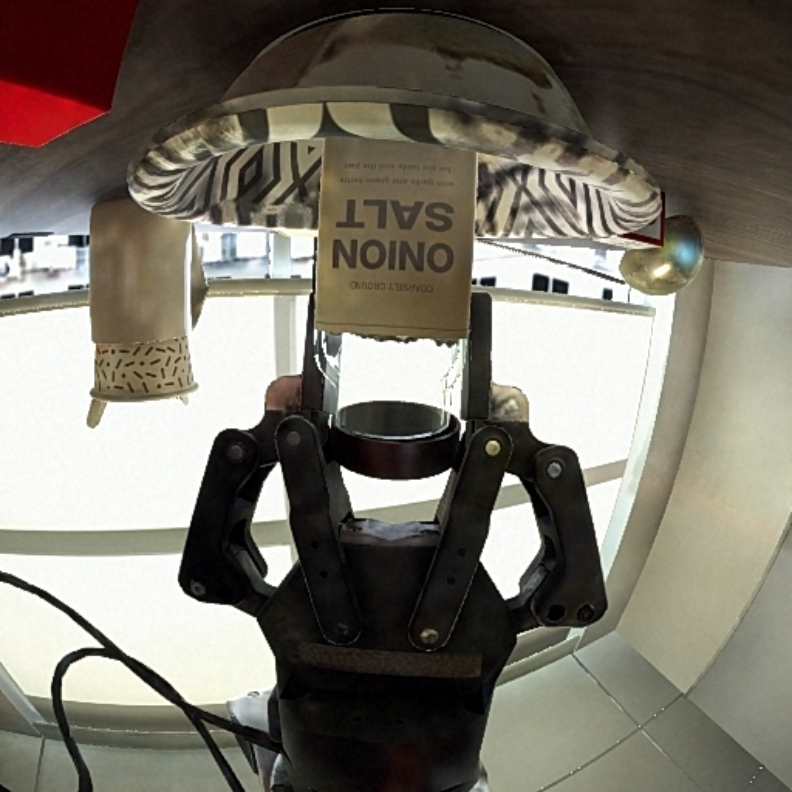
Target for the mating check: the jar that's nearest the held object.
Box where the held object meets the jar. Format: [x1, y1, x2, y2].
[280, 280, 540, 540]
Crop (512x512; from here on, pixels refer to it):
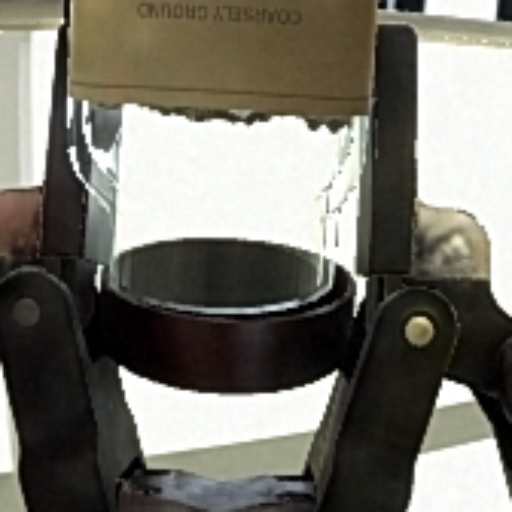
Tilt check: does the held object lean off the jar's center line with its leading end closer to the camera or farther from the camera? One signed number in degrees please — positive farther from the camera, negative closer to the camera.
0
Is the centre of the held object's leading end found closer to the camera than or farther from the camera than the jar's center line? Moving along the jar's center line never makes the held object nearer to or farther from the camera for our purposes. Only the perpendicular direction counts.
Farther
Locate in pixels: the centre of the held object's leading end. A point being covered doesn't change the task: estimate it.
(228, 273)
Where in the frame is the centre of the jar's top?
(216, 269)
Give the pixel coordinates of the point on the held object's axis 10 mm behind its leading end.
(226, 327)
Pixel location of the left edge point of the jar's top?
(99, 263)
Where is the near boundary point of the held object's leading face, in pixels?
(227, 322)
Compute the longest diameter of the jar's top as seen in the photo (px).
235 px
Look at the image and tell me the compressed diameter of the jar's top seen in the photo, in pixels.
75 px
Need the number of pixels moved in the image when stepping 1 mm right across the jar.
6.1
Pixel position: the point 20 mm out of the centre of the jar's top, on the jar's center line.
(211, 379)
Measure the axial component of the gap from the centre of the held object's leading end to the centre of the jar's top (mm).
2.4 mm
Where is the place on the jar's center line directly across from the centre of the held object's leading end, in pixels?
(215, 283)
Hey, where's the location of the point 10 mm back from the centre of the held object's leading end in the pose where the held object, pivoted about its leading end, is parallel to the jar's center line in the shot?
(226, 327)
